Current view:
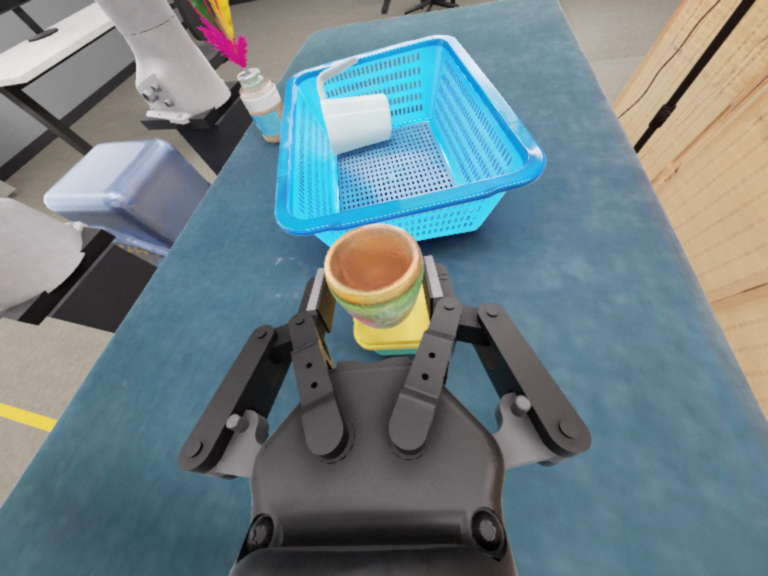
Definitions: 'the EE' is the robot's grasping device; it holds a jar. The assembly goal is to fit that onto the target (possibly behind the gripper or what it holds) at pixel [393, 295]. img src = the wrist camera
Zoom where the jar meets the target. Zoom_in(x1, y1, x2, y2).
zoom_in(270, 180, 490, 400)
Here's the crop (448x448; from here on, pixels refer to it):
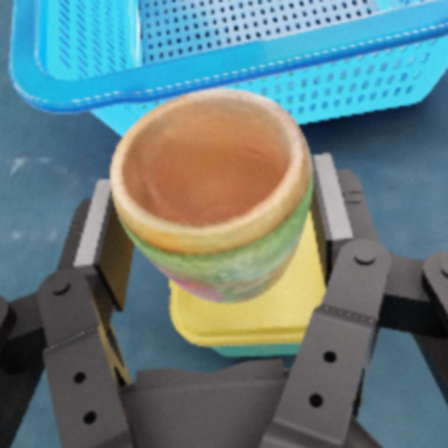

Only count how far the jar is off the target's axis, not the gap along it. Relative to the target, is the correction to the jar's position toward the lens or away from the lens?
Away from the lens
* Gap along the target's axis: 29.8 mm
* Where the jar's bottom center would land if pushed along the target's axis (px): (241, 278)
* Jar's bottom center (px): (231, 250)
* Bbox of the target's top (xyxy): [173, 151, 337, 333]
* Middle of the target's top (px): (250, 235)

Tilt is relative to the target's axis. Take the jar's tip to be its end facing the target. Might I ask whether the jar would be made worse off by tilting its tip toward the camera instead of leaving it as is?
Yes

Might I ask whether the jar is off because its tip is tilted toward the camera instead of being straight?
Yes
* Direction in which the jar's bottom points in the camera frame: [0.14, 0.58, 0.80]

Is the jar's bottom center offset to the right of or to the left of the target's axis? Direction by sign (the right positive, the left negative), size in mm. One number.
-9.1

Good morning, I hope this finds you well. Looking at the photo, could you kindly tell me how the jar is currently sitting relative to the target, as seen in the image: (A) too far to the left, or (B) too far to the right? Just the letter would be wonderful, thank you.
A
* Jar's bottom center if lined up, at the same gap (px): (242, 203)
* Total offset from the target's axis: 20.1 mm
